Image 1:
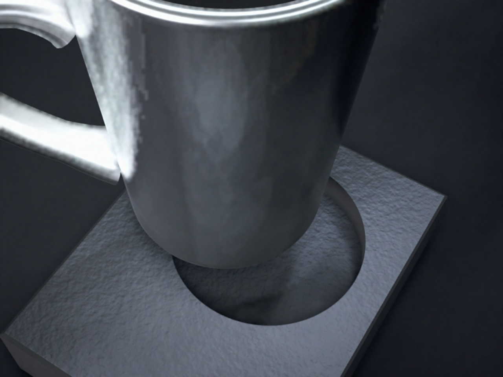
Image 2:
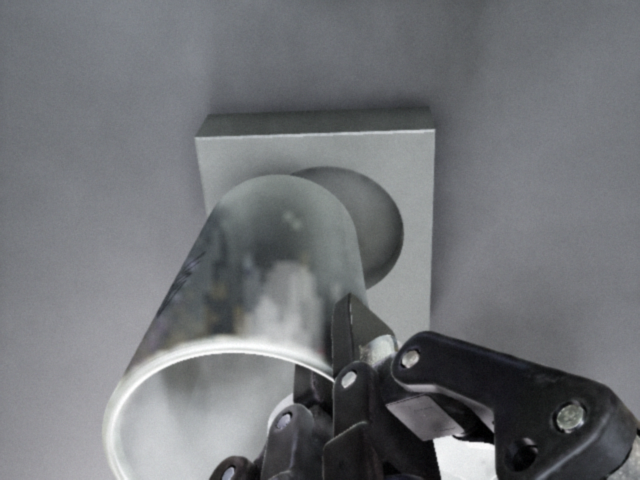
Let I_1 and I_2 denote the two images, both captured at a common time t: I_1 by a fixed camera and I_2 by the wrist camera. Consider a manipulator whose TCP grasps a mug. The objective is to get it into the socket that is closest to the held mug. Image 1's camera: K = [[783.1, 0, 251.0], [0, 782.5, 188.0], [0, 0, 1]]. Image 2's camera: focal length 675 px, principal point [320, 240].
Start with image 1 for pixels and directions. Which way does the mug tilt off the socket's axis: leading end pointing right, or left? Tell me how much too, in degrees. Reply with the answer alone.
left, 1.0°
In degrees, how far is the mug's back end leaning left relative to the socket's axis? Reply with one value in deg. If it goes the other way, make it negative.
-1.0
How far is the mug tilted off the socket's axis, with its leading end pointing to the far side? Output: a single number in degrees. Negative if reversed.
0.8
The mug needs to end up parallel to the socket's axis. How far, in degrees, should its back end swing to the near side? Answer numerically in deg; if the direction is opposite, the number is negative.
-0.8
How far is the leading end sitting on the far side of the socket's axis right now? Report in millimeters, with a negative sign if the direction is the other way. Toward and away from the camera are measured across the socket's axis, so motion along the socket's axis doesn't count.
13.8
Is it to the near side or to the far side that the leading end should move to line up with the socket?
near side
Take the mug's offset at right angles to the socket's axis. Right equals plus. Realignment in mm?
15.3 mm
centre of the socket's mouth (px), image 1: [267, 234]
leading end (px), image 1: [226, 186]
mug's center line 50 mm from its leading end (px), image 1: [226, 98]
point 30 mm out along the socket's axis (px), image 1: [270, 189]
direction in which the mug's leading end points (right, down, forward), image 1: [-0.03, 0.54, 0.84]
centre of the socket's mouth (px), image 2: [327, 235]
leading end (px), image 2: [281, 241]
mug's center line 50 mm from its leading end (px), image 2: [271, 305]
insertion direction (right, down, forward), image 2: [0.06, -0.50, 0.86]
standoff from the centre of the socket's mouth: 10.6 mm
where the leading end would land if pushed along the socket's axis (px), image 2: [284, 229]
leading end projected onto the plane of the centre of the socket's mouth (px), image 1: [226, 202]
